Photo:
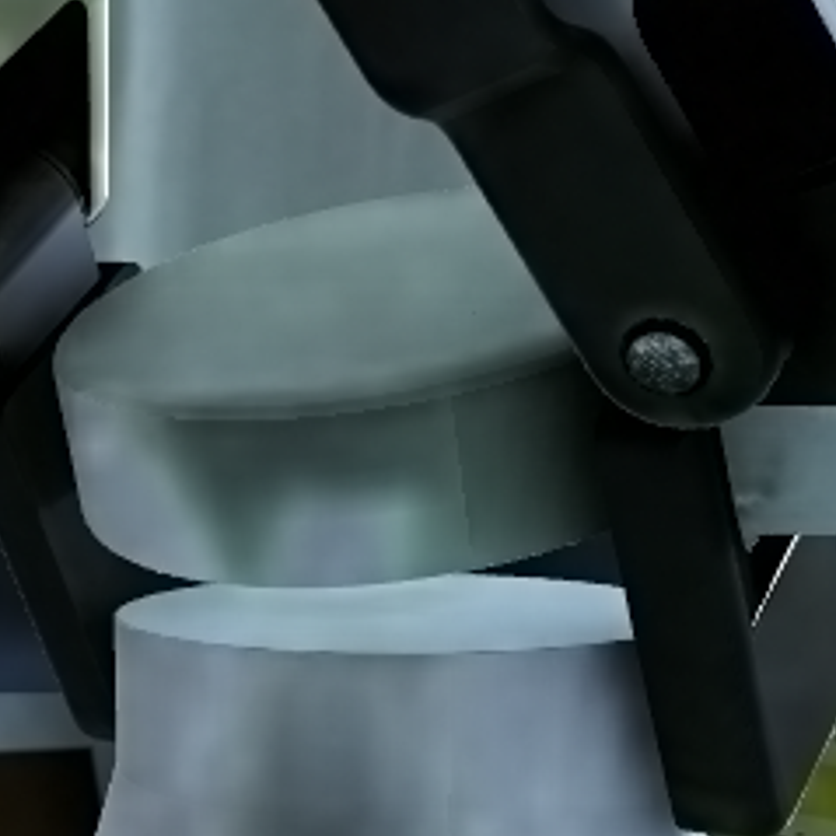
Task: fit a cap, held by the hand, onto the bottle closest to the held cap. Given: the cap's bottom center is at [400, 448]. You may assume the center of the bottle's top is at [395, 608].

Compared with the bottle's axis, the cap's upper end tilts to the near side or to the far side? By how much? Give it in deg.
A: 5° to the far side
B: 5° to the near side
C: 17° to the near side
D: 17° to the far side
C
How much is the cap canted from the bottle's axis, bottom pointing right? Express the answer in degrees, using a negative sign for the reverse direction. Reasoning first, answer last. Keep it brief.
Bottom at [400, 448]
10 mm back along its center line: [383, 326]
If it were straight, that would be at [401, 317]
The difference has a component of 18.5 px left
At about 13.61 px/mm, that's 18.5 / 13.61 = 1.4 mm
Its upper end leans asin(1.4 / 10) = 8° that way, so its bottom points right
So: +8
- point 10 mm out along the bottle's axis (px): [396, 480]
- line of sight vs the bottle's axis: 82°
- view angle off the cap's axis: 69°
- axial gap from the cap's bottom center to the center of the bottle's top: 12.4 mm
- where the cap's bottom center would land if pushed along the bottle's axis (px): [399, 608]
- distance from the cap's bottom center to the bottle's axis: 0.3 mm
